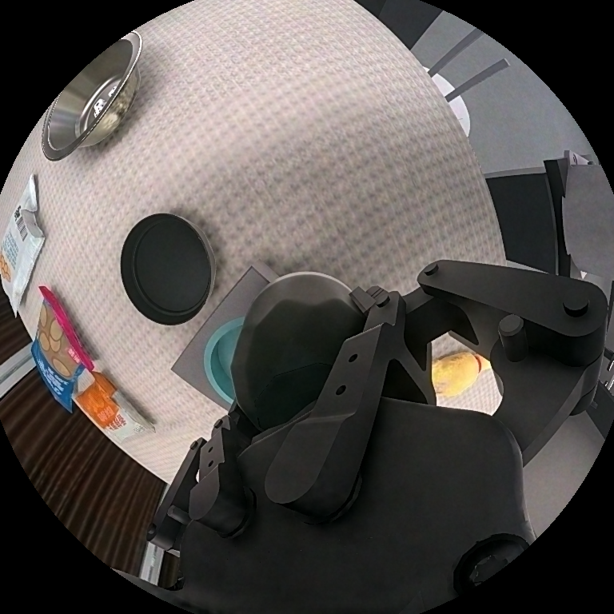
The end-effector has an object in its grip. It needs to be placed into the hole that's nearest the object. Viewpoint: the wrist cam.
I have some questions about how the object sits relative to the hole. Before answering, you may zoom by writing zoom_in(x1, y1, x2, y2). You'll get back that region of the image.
zoom_in(170, 100, 540, 470)
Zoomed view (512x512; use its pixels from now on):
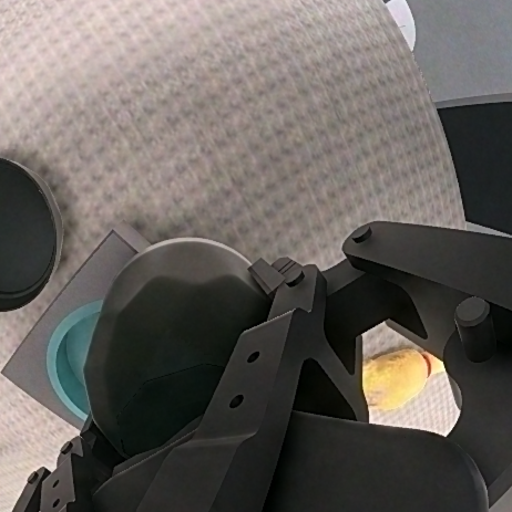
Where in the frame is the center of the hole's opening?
[128, 377]
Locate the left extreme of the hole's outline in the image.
[55, 367]
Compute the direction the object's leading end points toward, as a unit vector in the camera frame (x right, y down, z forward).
[-0.06, -0.36, 0.93]
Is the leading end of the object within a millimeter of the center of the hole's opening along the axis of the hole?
no
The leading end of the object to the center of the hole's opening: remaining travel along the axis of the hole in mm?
3.8 mm
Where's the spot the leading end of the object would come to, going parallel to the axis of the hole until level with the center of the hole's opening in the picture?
[187, 318]
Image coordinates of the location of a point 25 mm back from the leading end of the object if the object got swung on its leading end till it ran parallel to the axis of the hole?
[190, 351]
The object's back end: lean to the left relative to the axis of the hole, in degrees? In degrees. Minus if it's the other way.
-1
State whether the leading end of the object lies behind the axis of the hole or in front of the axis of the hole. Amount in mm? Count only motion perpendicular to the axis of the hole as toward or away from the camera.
37.3 mm in front
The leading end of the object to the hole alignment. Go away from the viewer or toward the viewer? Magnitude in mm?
37.3 mm away
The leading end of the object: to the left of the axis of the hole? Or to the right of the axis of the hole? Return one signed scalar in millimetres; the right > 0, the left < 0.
+25.7
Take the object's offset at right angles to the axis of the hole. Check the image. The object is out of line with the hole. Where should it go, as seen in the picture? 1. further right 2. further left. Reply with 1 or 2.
2
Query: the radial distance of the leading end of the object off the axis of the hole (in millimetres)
45.3
